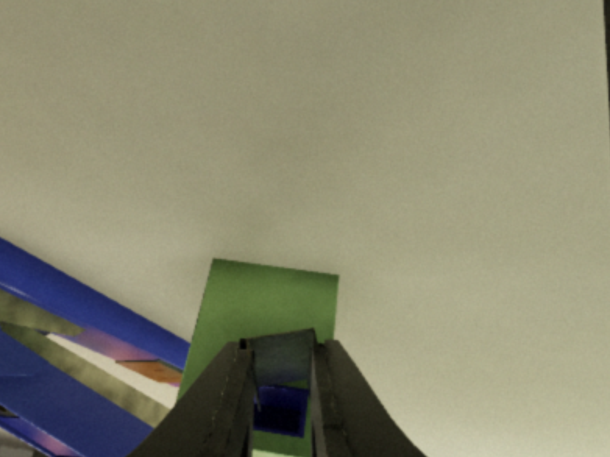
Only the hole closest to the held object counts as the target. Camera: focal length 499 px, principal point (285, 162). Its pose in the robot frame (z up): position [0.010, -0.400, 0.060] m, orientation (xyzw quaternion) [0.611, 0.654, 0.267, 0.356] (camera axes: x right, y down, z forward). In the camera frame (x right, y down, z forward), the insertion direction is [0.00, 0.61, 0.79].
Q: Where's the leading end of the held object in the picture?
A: (284, 393)

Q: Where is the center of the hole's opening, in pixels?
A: (267, 406)

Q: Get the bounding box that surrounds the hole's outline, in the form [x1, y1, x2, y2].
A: [230, 381, 303, 433]

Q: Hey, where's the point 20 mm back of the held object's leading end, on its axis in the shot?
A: (283, 370)

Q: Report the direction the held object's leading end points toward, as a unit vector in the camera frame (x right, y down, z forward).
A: [0.01, 0.60, 0.80]

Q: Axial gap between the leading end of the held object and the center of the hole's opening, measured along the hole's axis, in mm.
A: Unclear when looking along the axis: about 0 to 10 mm. A side view would settle it.

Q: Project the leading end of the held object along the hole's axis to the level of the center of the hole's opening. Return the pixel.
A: (284, 397)

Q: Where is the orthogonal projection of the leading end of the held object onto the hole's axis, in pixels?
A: (266, 403)

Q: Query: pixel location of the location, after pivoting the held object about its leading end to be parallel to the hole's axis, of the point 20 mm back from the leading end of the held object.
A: (283, 369)

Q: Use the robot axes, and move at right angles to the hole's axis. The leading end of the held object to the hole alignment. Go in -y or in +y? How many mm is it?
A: 3.5 mm -y

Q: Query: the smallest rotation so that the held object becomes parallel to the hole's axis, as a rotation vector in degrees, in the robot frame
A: [0, -1, 0]

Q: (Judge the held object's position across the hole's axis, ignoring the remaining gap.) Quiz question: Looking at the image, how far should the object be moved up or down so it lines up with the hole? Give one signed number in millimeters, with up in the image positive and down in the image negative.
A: -2.0 mm

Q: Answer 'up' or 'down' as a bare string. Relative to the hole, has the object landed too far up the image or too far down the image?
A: up

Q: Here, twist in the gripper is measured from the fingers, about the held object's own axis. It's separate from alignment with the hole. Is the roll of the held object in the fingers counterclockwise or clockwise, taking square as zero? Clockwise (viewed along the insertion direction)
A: counterclockwise

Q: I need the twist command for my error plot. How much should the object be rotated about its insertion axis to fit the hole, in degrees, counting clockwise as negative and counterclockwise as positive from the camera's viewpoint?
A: -17°

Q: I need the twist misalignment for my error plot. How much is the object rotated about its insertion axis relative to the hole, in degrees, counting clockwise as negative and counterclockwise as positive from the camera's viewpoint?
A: 17°

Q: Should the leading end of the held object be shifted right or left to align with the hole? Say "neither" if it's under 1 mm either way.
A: left

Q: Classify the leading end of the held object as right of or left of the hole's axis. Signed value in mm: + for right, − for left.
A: 3.8

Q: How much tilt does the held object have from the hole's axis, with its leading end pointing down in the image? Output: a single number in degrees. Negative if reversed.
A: 0

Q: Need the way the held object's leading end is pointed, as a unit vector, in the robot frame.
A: [1.00, 0.00, -0.01]
